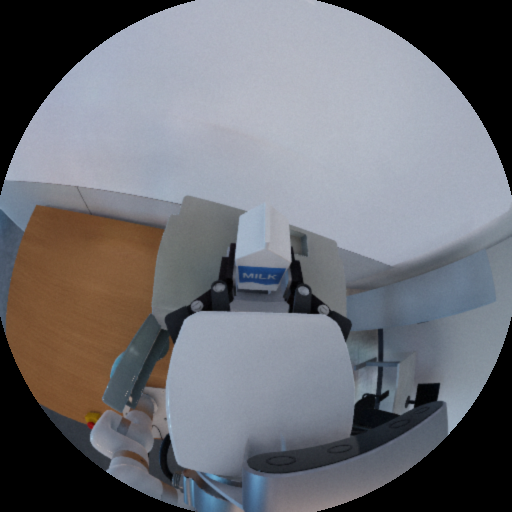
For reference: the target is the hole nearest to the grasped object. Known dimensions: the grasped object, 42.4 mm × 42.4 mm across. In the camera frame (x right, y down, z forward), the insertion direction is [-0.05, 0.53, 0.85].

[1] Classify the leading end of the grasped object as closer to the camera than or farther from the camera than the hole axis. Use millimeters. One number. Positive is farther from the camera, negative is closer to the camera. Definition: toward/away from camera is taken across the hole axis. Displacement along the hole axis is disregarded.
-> -0.4

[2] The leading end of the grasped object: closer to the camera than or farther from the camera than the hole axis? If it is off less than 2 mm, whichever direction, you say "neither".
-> neither

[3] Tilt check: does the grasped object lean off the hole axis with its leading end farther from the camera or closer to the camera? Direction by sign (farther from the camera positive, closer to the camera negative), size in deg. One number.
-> 4

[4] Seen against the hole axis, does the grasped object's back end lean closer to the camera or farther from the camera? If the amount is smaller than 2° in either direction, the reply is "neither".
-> closer

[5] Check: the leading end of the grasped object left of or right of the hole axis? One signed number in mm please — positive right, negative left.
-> 6.0

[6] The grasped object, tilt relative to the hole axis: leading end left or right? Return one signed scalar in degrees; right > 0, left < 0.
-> -1
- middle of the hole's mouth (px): x=252, y=275
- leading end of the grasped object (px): x=258, y=272
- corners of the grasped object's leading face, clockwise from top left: x=240, y=255, x=276, y=257, x=276, y=290, x=238, y=289
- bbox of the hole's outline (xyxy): [232, 258, 271, 294]
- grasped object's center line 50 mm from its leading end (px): x=261, y=250
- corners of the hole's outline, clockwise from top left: x=235, y=258, x=271, y=261, x=270, y=294, x=232, y=291
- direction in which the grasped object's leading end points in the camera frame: [-0.05, 0.46, 0.88]
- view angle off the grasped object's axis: 23°
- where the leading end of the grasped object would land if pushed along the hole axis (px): x=257, y=276
